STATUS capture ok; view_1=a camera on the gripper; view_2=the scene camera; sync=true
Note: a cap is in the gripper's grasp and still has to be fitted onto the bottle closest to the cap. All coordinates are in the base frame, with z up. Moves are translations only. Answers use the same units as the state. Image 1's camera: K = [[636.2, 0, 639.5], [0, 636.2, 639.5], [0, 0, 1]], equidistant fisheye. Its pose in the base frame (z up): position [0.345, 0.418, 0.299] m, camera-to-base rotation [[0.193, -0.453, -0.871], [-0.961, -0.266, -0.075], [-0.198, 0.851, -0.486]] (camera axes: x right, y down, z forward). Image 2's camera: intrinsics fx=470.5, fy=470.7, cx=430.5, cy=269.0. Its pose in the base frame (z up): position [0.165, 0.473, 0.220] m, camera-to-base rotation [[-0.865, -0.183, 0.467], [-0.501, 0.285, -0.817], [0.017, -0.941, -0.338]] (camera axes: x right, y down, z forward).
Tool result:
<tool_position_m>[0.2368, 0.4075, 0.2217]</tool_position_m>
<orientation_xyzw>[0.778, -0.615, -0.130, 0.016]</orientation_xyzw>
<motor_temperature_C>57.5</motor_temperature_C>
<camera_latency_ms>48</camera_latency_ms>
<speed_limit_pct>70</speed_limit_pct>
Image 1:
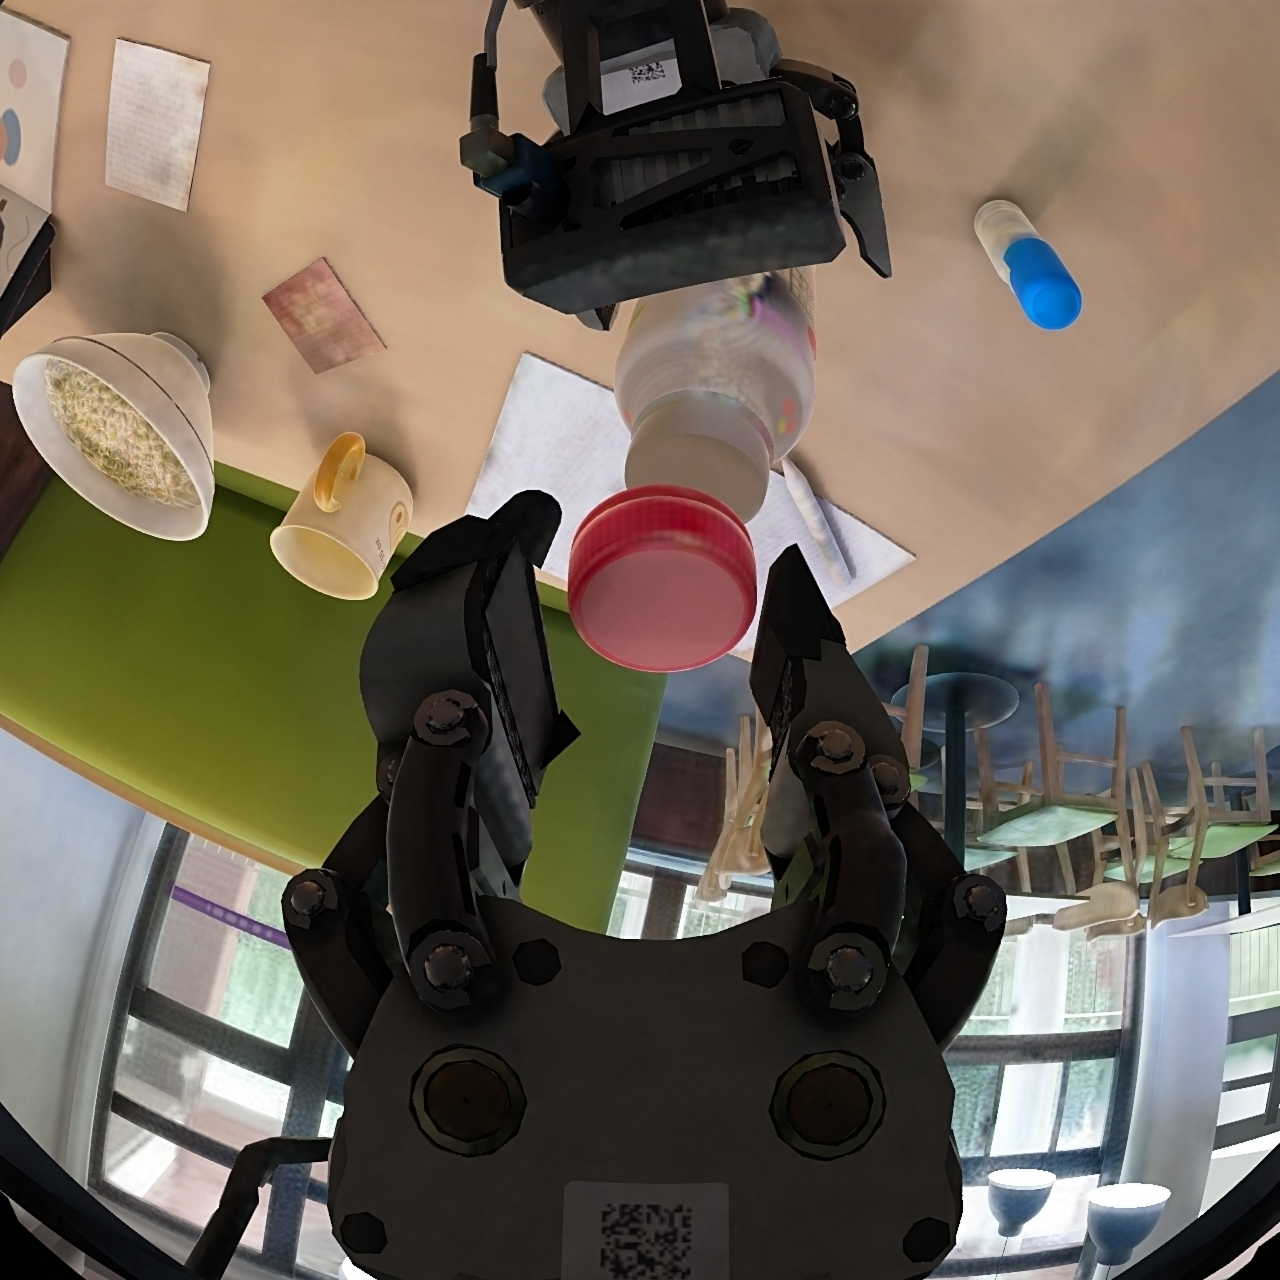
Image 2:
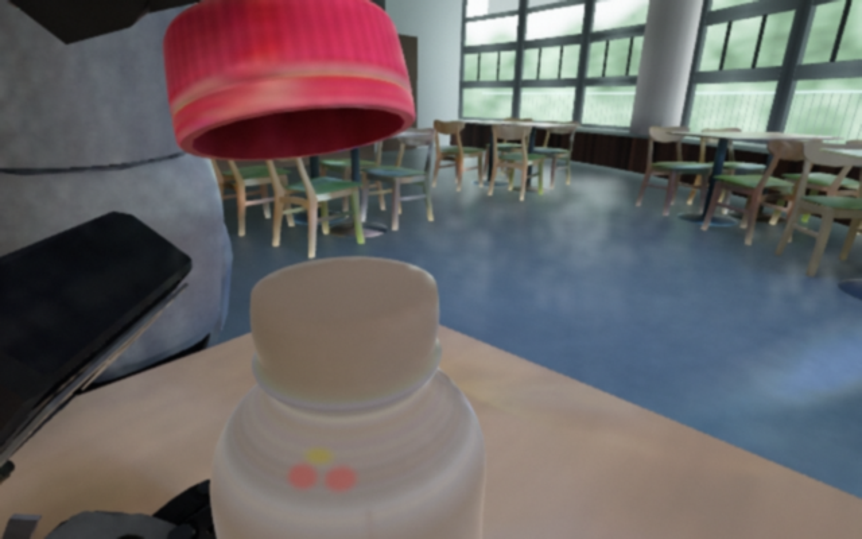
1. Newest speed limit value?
70%
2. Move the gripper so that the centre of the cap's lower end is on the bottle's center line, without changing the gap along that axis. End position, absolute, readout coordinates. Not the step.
[0.2321, 0.4031, 0.2217]
